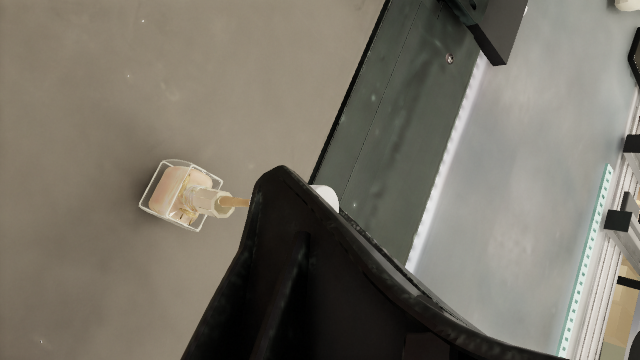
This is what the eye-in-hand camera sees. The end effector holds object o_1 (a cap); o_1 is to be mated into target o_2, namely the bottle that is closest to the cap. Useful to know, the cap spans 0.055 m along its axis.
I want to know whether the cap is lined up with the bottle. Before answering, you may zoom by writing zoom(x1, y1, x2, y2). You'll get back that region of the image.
zoom(160, 150, 260, 250)
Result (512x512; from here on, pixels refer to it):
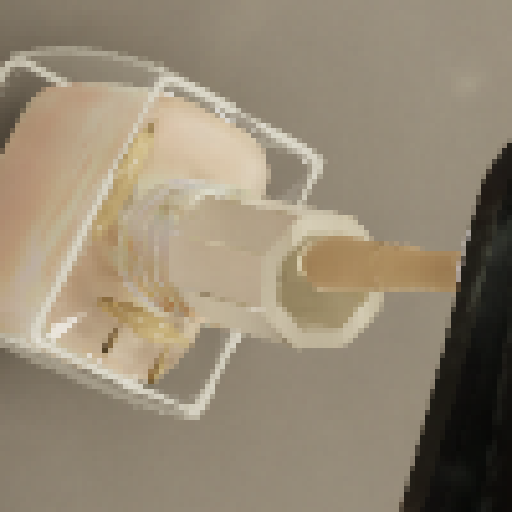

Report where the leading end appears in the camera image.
(307, 260)

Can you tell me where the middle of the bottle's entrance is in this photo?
(323, 281)

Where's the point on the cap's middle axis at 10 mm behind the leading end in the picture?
(387, 266)

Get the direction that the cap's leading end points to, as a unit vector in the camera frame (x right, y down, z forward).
[-0.75, -0.02, 0.66]

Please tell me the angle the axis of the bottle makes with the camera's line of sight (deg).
28

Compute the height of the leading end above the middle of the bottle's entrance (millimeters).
2.1

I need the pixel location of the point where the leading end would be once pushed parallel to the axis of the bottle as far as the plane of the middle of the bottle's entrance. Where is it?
(294, 256)

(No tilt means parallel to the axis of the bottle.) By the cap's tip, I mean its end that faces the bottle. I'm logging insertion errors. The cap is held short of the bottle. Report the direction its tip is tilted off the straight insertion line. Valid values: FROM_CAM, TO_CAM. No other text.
TO_CAM

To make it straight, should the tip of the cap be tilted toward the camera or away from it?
The tip should be tilted 8° away from the camera.

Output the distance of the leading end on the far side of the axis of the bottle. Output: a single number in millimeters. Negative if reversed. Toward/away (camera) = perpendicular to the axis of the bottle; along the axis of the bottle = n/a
-3.0

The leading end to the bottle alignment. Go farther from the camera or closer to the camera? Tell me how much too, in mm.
3.0 mm farther

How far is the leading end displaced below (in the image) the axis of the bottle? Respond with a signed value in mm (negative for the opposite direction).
-1.3

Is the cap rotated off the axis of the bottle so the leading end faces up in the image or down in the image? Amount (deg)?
5 degrees down

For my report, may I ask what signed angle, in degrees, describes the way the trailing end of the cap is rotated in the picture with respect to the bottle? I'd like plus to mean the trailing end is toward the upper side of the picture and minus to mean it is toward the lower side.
+5°
